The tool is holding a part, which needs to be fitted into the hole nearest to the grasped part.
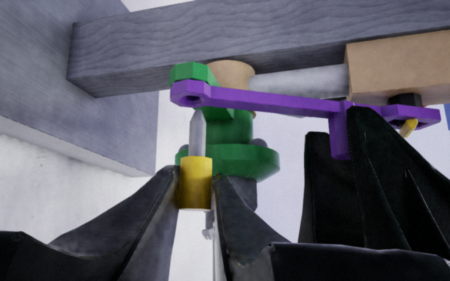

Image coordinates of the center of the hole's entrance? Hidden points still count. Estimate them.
(191, 100)
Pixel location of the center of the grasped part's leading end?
(198, 110)
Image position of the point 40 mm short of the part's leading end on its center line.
(195, 202)
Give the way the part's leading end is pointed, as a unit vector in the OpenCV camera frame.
[0.01, -0.96, 0.27]
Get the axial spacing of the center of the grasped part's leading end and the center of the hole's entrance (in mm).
5.4 mm
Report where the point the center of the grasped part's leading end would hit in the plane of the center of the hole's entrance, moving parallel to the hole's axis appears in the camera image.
(198, 98)
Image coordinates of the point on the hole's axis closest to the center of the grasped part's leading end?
(190, 111)
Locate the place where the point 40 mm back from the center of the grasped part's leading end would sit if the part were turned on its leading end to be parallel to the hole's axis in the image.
(197, 202)
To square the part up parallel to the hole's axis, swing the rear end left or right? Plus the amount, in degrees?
right, 1°
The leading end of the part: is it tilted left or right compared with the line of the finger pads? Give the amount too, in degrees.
0°
